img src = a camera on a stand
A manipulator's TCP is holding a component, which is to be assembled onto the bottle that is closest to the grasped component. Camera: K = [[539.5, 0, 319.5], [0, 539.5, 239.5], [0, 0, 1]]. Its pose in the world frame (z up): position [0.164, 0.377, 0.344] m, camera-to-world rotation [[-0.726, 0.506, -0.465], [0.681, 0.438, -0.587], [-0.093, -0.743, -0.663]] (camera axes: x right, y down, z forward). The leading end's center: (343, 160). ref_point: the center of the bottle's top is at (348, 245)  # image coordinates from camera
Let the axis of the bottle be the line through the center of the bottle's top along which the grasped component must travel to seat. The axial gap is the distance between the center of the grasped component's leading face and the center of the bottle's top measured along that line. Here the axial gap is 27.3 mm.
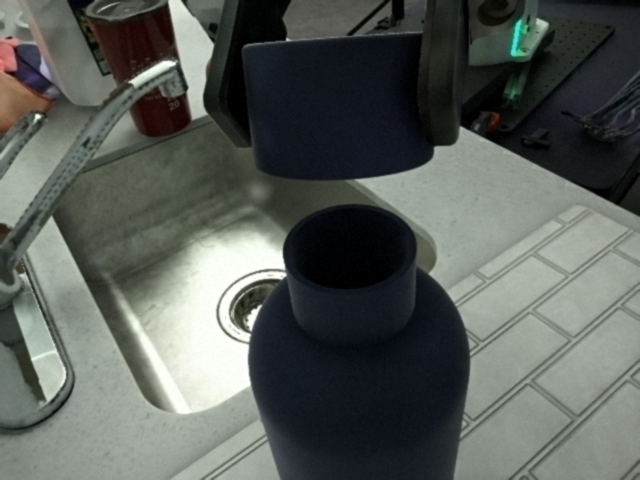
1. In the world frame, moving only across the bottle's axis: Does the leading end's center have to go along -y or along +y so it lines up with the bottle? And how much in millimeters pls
0.0 mm

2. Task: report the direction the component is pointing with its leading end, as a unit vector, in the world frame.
[0.27, 0.26, -0.93]

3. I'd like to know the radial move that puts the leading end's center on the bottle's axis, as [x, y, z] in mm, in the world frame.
[0.3, 0.0, 0.0]

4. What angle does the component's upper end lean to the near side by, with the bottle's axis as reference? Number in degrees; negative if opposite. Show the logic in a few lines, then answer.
If it were straight, the component would be seen about 57° from end-on
It's seen about 79° from end-on
Its upper end leans 79 - 57 = 22° to the far side, so its leading end points to the near side
Final answer: -22

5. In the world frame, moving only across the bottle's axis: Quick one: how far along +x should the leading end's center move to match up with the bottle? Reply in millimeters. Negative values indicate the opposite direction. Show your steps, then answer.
Move right ≈ -0.2 mm, along [-0.74, 0.68, 0.00]
Move to the far side ≈ -0.2 mm, along [-0.68, -0.74, 0.00]
x: -0.2 × -0.74 + -0.2 × -0.68 = 0.3 mm
Final answer: 0.3

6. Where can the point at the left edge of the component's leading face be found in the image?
(255, 166)

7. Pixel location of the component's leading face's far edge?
(341, 145)

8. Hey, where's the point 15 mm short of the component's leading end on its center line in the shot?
(339, 96)

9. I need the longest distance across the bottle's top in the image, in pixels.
134 px

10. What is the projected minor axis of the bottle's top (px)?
90 px

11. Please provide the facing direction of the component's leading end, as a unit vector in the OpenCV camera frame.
[0.07, 0.94, 0.33]

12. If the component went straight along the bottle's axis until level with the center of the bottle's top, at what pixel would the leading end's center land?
(349, 244)

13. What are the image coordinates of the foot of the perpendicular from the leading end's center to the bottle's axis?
(342, 161)

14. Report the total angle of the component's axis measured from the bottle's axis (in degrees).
22 degrees
